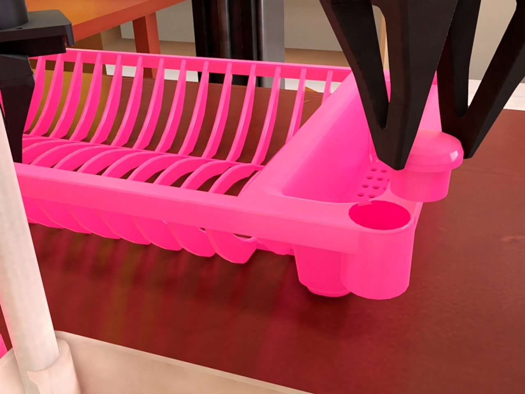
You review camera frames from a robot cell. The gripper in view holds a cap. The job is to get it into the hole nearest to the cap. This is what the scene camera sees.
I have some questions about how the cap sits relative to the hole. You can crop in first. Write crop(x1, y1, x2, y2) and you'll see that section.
crop(280, 90, 510, 320)
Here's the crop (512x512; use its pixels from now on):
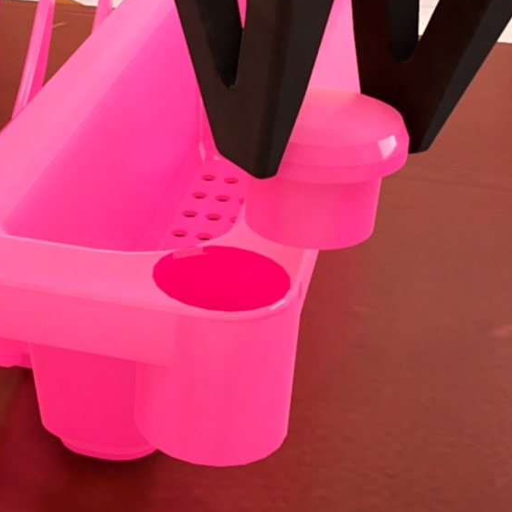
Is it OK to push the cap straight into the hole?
Not yet. Shift the cap 14.1 mm left and 7.3 mm towards the camera. Then push it straight in.
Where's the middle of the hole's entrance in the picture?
[220, 277]
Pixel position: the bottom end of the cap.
[308, 221]
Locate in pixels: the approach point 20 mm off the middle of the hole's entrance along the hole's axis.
[228, 175]
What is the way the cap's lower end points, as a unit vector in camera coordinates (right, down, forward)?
[0.02, 0.89, 0.45]
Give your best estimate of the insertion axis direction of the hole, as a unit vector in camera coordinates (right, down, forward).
[0.03, 0.89, 0.46]
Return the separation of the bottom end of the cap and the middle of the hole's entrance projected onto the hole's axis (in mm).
9.0 mm
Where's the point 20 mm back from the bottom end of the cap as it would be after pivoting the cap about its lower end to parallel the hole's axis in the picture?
[319, 115]
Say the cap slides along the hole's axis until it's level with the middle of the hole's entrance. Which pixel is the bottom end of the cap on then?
[303, 265]
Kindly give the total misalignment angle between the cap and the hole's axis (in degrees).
1 degree
